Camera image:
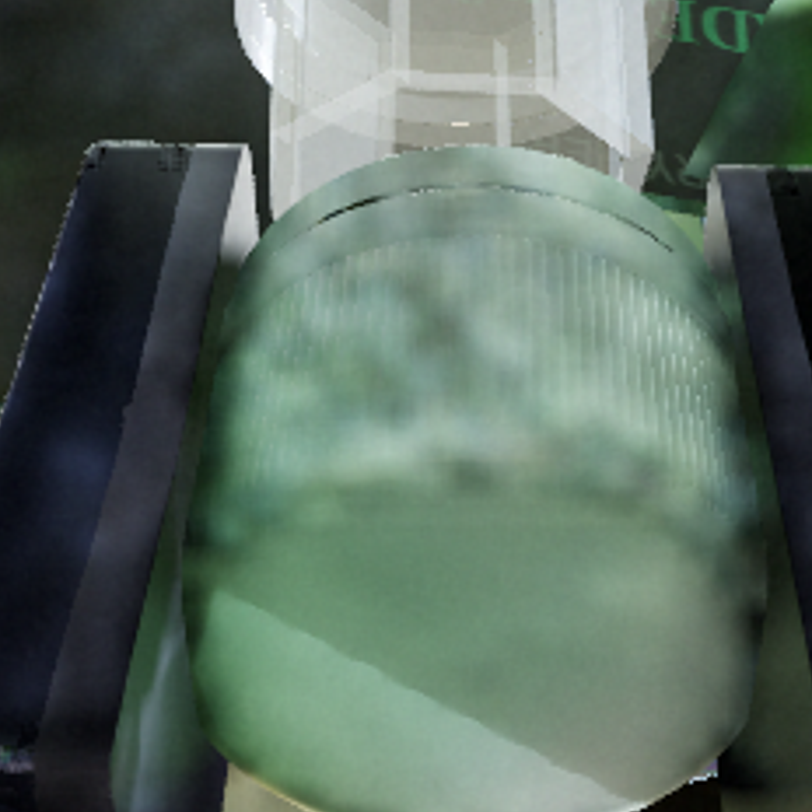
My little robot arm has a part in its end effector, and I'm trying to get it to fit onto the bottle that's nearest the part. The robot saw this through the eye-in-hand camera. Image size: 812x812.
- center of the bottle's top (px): (458, 185)
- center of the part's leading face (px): (476, 356)
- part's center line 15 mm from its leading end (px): (474, 580)
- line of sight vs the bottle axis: 57.2°
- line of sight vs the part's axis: 39.3°
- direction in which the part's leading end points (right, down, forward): [-0.03, -0.62, 0.78]
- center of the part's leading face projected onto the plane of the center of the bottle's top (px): (474, 188)
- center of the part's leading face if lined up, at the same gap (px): (459, 354)

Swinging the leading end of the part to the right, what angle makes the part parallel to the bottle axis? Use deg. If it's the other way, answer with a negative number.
-0.9

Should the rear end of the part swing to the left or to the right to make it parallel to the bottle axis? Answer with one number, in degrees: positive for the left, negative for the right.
-0.9

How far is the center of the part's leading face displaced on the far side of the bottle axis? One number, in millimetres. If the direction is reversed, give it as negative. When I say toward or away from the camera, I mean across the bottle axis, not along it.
0

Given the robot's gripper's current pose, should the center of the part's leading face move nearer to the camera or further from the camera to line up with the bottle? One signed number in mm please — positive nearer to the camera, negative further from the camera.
0

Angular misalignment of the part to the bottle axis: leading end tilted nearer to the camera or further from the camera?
further

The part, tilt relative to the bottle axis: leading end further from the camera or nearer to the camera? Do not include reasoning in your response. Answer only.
further
